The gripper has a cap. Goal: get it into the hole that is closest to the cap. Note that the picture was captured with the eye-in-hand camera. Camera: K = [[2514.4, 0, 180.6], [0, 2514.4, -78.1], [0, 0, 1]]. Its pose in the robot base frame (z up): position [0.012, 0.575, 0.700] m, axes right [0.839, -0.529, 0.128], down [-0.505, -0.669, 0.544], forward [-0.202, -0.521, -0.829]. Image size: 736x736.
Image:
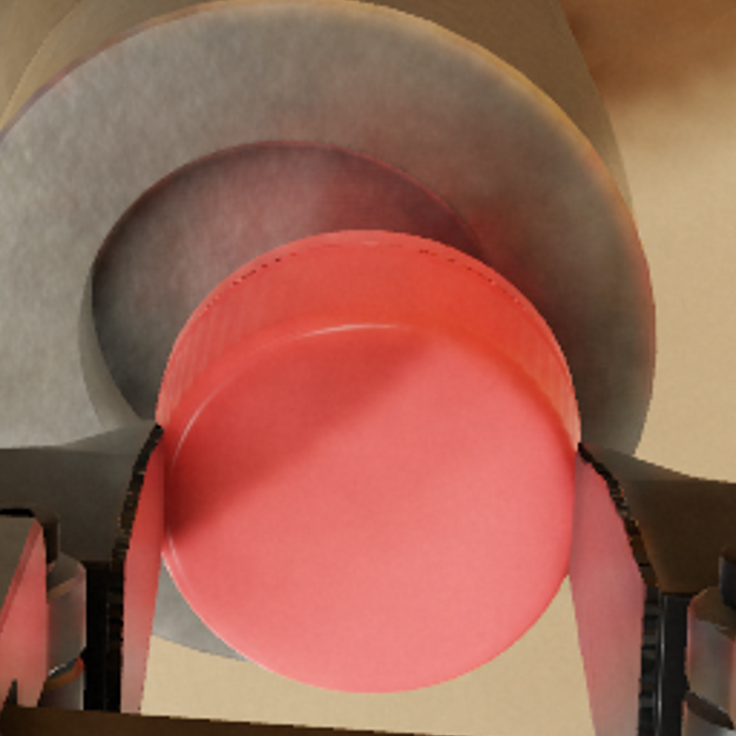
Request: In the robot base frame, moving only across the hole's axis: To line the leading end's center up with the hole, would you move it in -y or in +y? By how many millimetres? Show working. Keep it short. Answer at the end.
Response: Move right ≈ -7.8 mm, along [0.81, -0.54, 0.23]
Move away from the camera ≈ -4.7 mm, along [-0.59, -0.75, 0.32]
y: -7.8 × -0.54 + -4.7 × -0.75 = 7.7 mm
=> 7.7 mm +y

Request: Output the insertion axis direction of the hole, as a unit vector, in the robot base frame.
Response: [0.00, -0.39, -0.92]

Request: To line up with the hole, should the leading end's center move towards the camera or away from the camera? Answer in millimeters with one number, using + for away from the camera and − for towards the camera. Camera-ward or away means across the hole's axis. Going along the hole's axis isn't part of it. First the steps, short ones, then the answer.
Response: Leading end at x=366, y=420, hole at x=291, y=344
Gap along the axis ≈ 5.7 mm
Pushed straight in, it lands at x=367, y=395
Its miss has a component of 44.6 px away from the camera
Scale that way ≈ 9.47 px/mm
Offset = 44.6 / 9.47 = 4.7 mm
=> -4.7

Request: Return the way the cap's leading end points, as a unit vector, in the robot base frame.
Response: [0.01, -0.35, -0.94]

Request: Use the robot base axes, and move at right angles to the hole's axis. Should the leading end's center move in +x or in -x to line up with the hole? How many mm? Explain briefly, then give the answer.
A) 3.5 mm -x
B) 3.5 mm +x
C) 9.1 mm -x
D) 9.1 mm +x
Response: Move right ≈ -7.8 mm, along [0.81, -0.54, 0.23]
Move away from the camera ≈ -4.7 mm, along [-0.59, -0.75, 0.32]
x: -7.8 × 0.81 + -4.7 × -0.59 = -3.5 mm
=> A

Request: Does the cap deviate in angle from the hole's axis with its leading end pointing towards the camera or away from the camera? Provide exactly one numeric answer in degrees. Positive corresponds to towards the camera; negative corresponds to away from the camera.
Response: +3

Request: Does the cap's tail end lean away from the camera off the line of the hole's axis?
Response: Yes

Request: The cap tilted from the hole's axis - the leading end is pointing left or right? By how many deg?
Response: 1 degree left
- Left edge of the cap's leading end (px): x=160, y=403
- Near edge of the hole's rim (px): x=306, y=140
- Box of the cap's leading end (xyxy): [160, 228, 576, 603]
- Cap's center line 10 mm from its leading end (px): x=365, y=472
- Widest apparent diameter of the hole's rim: 430 px
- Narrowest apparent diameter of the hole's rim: 396 px
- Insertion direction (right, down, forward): [0.09, -0.24, 0.97]
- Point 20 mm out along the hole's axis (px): x=281, y=433
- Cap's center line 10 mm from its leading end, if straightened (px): x=364, y=467
